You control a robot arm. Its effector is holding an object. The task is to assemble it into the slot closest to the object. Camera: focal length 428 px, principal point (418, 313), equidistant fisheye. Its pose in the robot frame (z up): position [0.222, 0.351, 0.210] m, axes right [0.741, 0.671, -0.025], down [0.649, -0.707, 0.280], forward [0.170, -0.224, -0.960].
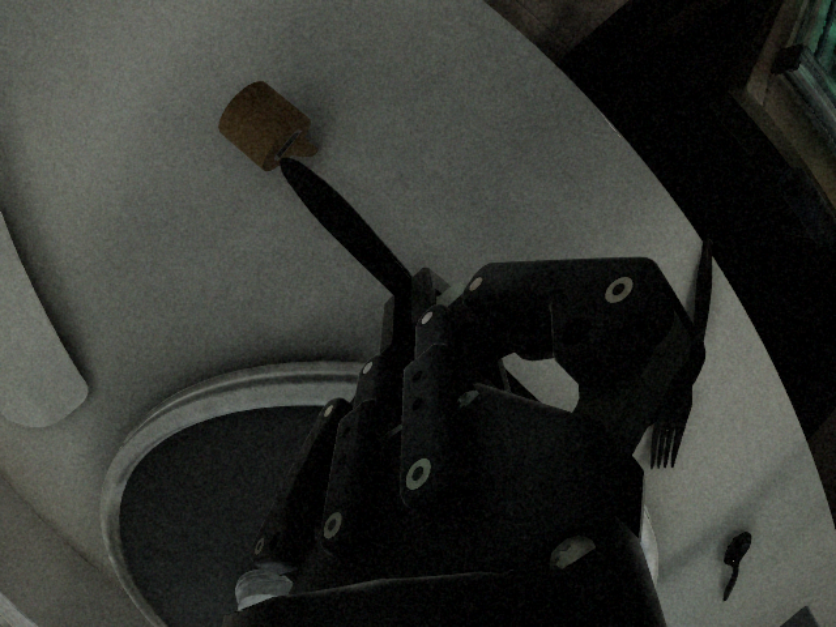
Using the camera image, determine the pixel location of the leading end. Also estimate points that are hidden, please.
(281, 159)
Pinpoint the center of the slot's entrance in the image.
(287, 145)
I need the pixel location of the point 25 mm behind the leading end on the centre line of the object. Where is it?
(325, 203)
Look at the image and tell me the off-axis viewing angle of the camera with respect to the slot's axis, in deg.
72°
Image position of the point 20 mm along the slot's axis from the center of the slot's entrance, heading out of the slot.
(323, 176)
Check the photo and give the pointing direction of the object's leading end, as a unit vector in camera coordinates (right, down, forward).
[-0.69, -0.70, -0.19]
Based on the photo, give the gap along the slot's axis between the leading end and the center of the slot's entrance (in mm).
4 mm
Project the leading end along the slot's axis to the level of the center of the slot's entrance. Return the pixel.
(275, 153)
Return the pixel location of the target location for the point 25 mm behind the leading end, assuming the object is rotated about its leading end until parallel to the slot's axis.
(328, 199)
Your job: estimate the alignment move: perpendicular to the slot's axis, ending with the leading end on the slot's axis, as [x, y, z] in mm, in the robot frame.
[0.0, 4.8, -5.1]
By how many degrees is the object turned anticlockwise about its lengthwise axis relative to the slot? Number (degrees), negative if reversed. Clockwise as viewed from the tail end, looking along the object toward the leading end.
-1
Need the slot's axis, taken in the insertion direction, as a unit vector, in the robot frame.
[-1.00, 0.00, 0.00]
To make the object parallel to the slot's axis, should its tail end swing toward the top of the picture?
yes
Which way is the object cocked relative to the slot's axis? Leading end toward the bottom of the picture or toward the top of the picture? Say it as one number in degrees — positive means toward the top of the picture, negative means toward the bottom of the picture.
4
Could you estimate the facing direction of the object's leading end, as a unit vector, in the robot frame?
[-1.00, 0.07, 0.00]
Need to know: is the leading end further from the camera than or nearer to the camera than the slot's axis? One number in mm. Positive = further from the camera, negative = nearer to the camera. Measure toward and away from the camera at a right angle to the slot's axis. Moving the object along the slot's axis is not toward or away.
-4
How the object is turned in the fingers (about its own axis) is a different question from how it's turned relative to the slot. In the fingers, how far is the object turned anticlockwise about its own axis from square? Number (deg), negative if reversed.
-9
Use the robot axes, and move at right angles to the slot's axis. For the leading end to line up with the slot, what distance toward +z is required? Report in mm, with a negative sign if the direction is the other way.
-5
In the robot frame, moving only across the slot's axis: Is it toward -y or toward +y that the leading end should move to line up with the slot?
+y
